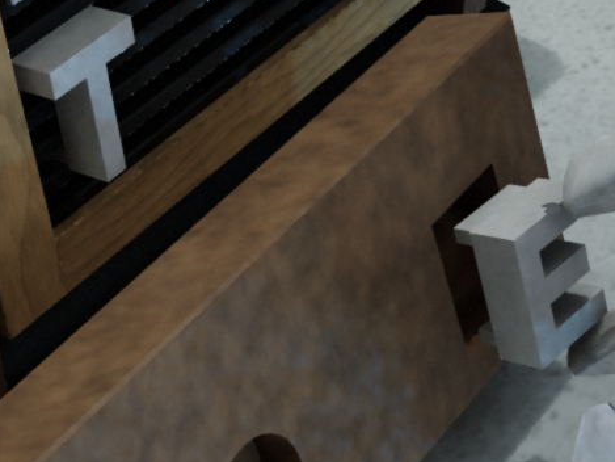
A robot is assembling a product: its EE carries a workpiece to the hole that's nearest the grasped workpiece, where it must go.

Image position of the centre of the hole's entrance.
(480, 261)

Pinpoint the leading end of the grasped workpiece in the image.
(494, 264)

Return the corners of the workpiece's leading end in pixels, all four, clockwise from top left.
(452, 227), (508, 183), (534, 298), (480, 343)

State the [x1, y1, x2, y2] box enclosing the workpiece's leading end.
[452, 183, 534, 343]

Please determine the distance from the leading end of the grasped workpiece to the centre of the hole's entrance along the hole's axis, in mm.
3.6

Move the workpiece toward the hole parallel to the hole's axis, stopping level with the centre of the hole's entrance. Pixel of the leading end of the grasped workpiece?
(479, 263)

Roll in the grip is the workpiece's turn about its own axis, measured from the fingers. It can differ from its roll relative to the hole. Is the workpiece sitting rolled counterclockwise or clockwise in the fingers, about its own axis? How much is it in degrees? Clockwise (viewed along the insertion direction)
9° clockwise

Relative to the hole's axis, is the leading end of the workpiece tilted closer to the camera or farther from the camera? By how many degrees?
7° farther

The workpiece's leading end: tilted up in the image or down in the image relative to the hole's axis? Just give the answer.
Up
